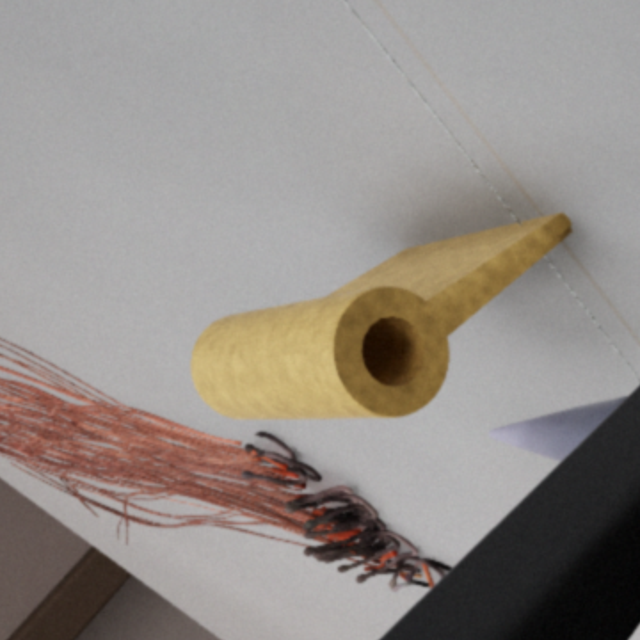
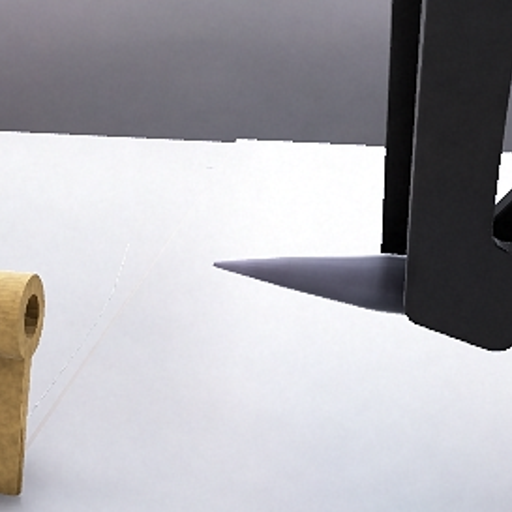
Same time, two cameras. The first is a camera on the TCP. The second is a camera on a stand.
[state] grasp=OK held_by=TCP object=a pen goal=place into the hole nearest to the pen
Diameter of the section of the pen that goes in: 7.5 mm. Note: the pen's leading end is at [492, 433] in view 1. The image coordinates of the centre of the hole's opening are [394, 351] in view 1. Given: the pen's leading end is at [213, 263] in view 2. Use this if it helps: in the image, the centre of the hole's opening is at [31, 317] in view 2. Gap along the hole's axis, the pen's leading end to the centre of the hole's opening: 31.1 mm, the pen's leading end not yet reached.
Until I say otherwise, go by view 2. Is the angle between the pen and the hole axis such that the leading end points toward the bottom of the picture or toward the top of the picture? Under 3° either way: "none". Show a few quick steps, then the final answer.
Leading end at [213, 263]
20 mm back along its center line: [342, 278]
If it were straight, that would be at [342, 275]
The difference has a component of 3.9 px toward the bottom of the picture
At about 6.49 px/mm, that's 3.9 / 6.49 = 0.6 mm
Its tail end leans asin(0.6 / 20) = 2° that way, so its leading end points toward the top of the picture
Answer: none
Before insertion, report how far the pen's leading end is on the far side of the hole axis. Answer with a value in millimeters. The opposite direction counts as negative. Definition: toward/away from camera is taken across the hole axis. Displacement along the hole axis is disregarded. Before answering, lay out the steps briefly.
View 2: leading end at [213, 263], hole at [31, 317]
View 1: leading end at [492, 433], hole at [394, 351]
Let g be the gap along the axis, d the offset away from view 2's camera, and s the offset downward in view 2
s ≈ -12.0 mm
In view 2 it looks 28.3 mm out along the axis: 0.95 g + 0.3 d + 0.01 s = 28.3
In view 1 it looks 8.3 mm across the axis (down is positive): -0.93 d - 0.37 s = 8.3
Solving: g = 31.2 mm, d = -4.2 mm
Answer: -4.2
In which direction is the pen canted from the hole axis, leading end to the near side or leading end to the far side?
Far side
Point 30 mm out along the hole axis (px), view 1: [556, 335]
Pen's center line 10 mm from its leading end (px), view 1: [567, 436]
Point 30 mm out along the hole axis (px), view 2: [200, 335]
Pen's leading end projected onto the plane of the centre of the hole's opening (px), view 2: [31, 248]
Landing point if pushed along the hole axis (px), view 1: [326, 432]
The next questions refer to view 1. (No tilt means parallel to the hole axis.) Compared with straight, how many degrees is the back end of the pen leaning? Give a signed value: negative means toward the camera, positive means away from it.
+3°
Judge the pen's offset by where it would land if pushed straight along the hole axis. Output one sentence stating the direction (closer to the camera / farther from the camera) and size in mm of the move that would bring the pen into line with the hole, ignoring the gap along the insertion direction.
Move it 9.0 mm farther from the camera.
